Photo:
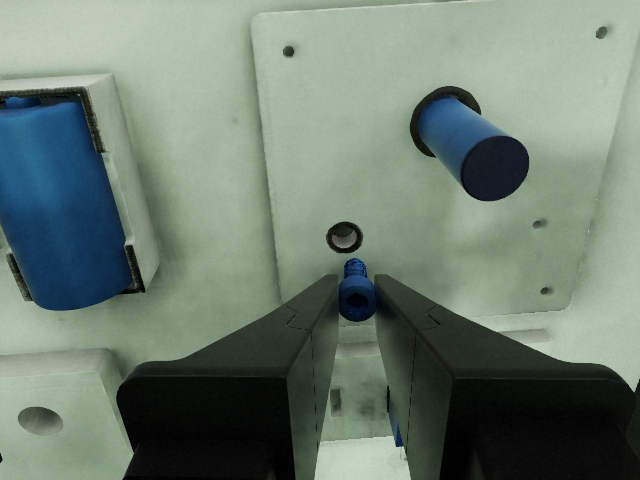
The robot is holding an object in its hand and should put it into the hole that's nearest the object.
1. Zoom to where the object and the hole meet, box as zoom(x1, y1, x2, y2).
zoom(290, 190, 420, 320)
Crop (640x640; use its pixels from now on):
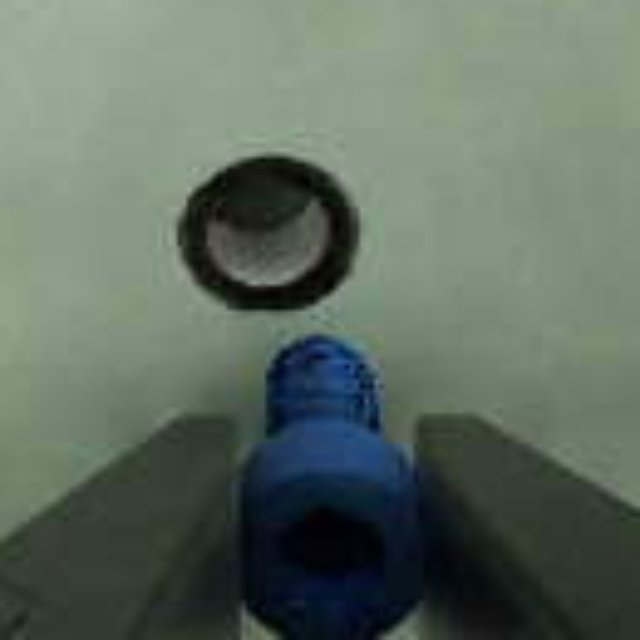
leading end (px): (319, 386)
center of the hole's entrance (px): (268, 237)
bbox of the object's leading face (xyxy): [264, 335, 374, 436]
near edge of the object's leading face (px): (309, 335)
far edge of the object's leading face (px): (329, 436)
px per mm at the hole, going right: 14.2
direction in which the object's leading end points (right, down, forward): [0.05, -0.33, 0.94]
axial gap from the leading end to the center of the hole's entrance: 1.7 mm
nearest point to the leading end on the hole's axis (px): (271, 249)
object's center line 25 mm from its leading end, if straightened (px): (366, 598)
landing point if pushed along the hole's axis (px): (316, 373)
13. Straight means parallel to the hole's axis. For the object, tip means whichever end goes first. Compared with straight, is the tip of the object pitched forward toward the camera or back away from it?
The tip is pitched back away from the camera.
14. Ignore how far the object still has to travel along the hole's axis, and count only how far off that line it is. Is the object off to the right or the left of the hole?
It's off to the right.
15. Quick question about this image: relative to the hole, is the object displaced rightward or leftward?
It's displaced rightward.
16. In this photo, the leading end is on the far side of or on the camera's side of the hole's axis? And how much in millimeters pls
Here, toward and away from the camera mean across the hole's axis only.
far side, 11.9 mm
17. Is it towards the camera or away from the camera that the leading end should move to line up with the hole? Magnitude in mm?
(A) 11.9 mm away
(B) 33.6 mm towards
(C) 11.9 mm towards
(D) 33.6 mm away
C
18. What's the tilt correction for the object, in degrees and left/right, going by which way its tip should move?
3° left
